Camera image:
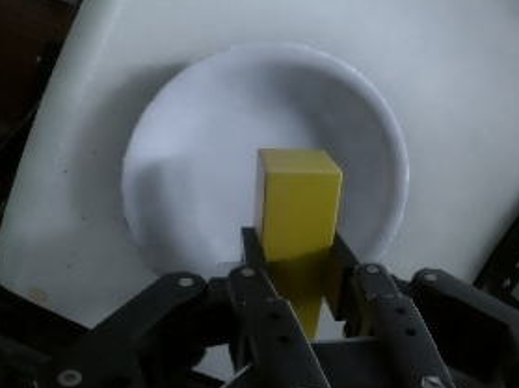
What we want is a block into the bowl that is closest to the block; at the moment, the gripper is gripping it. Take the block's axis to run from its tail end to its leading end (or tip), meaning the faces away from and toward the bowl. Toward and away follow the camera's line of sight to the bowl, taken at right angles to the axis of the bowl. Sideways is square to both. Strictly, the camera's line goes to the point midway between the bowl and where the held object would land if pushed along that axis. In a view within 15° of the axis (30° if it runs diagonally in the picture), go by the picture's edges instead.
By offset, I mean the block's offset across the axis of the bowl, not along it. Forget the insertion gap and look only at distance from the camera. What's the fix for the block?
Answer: Move it toward the camera.
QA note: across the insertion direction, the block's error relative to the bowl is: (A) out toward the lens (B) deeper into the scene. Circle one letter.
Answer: B
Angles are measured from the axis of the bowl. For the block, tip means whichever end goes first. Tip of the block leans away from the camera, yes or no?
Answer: No
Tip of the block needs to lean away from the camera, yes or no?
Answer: Yes
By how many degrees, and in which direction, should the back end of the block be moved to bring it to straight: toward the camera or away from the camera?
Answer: 3°, toward the camera
